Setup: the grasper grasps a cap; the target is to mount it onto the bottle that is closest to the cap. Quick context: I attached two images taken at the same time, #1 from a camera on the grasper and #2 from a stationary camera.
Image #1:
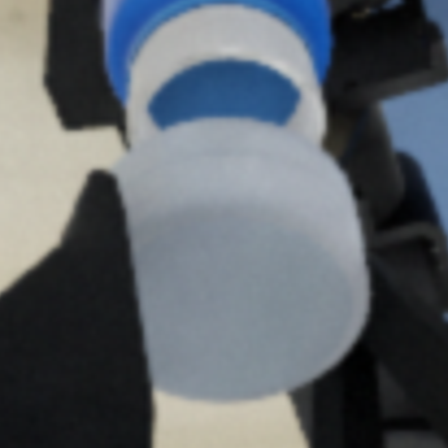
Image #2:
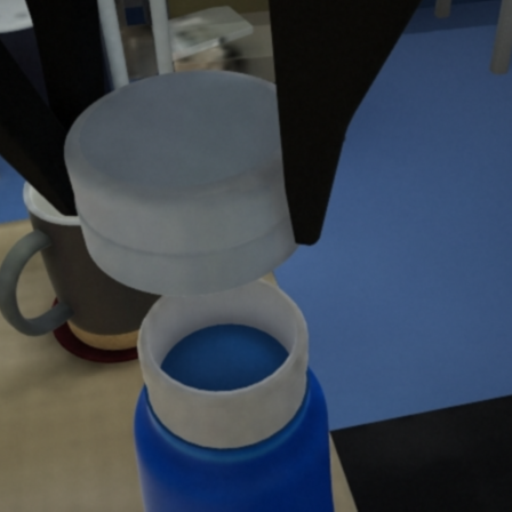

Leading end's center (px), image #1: (223, 224)
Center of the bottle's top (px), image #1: (227, 132)
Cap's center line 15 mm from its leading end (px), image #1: (227, 289)
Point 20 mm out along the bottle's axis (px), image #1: (234, 201)
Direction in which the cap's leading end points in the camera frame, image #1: [-0.11, -0.50, 0.86]
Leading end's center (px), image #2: (197, 216)
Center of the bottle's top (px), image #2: (221, 329)
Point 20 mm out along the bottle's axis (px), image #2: (214, 257)
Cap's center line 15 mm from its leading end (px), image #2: (187, 148)
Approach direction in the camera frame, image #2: [0.07, 0.81, 0.58]
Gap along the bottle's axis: 28.6 mm
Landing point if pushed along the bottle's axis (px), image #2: (209, 323)
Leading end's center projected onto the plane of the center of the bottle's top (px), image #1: (213, 122)
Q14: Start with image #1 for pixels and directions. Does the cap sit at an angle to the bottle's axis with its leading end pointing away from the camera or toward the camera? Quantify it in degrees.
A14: Toward, 1°
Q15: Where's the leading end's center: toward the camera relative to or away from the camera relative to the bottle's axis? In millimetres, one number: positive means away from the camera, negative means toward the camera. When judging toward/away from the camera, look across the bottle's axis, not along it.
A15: -2.3
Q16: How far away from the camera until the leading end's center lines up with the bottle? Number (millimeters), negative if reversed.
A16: 2.3
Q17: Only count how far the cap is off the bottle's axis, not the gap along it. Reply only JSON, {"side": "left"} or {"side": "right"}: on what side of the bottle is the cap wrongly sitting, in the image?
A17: {"side": "left"}
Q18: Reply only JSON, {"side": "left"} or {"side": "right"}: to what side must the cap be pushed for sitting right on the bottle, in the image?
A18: {"side": "right"}
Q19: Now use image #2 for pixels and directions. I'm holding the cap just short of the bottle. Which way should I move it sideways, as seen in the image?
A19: Right.
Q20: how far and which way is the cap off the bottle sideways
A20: 2.4 mm left
